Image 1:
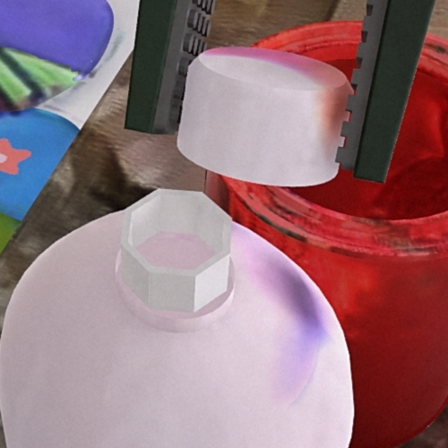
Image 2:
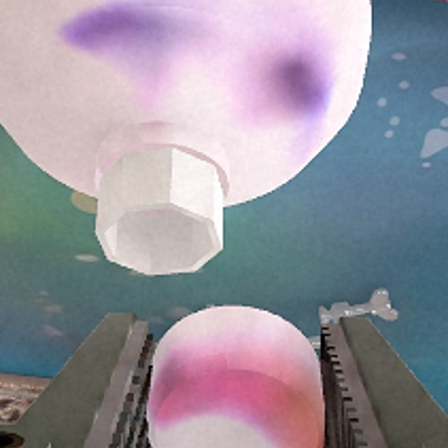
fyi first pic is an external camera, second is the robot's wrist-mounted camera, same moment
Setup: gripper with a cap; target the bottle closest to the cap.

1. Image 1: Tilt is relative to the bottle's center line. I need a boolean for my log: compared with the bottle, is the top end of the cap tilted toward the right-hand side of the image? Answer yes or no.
yes

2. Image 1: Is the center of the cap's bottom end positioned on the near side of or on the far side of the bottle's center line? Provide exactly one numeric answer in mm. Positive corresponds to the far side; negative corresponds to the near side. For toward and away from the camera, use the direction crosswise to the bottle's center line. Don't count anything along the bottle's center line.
-2.8

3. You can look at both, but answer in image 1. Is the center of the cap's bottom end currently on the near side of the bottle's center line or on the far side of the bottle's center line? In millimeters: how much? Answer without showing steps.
Near side, 2.8 mm

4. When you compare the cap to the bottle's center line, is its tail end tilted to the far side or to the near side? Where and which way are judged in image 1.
Far side
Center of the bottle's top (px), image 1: x=176, y=230
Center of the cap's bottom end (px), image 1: x=256, y=154
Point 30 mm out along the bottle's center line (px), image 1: x=179, y=124
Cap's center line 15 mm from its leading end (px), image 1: x=269, y=72
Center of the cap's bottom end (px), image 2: x=236, y=376
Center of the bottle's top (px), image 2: x=159, y=240
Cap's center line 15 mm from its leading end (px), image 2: x=235, y=432
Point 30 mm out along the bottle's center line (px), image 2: x=150, y=392
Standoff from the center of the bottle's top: 26.7 mm
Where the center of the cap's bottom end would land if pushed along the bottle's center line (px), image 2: x=236, y=242
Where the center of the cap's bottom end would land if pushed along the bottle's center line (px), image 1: x=245, y=248
